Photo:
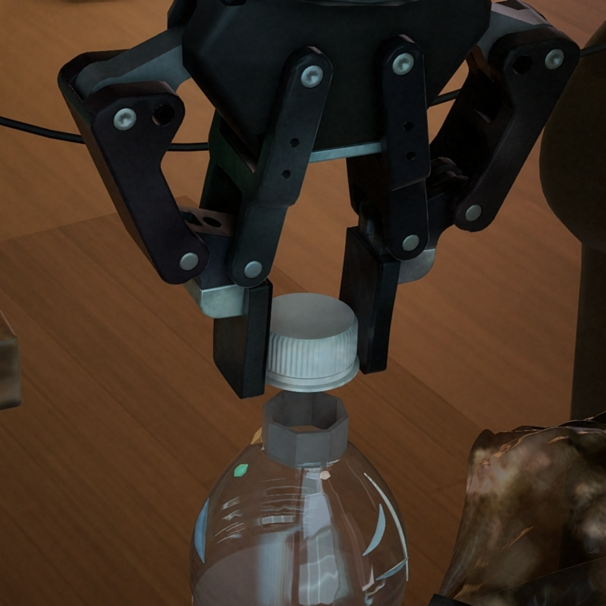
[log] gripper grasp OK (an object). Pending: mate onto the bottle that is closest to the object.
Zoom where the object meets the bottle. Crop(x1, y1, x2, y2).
crop(180, 250, 380, 450)
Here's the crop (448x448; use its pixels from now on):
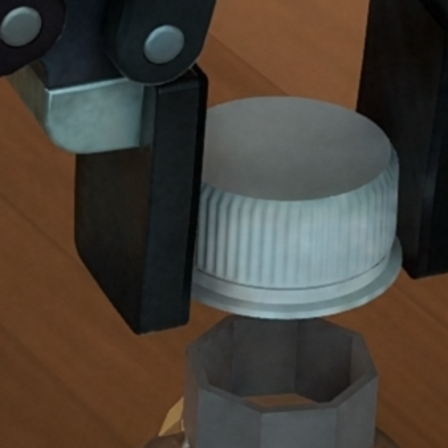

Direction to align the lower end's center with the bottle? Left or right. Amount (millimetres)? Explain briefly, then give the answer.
Lower end at [278, 257], bottle at [281, 360]
Gap along the axis ≈ 13.3 mm
Pushed straight on, it lands at [274, 347]
Its miss has a component of 7.9 px left
Scale that way ≈ 7.96 px/mm
Offset = 7.9 / 7.96 = 1.0 mm
Answer: right, 1.0 mm

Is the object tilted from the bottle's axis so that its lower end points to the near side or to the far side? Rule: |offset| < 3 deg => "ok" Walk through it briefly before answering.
If it were straight, the object would be seen about 58° from end-on
It's seen about 60° from end-on
Its rear end leans 60 - 58 = 2° to the far side, so its lower end points to the near side
Answer: ok

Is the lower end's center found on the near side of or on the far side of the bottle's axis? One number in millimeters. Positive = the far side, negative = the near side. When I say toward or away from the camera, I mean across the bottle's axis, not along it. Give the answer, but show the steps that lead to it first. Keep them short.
Lower end at [278, 257], bottle at [281, 360]
Gap along the axis ≈ 13.3 mm
Pushed straight on, it lands at [274, 347]
Its miss has a component of 13.2 px to the far side
Scale that way ≈ 4.32 px/mm
Offset = 13.2 / 4.32 = 3.1 mm
Answer: 3.1

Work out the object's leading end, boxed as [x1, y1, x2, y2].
[155, 196, 401, 320]

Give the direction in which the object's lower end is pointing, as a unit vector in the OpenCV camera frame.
[-0.03, 0.88, 0.48]

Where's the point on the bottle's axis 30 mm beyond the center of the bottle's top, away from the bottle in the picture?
[292, 154]

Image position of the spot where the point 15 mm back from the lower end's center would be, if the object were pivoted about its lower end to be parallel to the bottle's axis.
[283, 153]
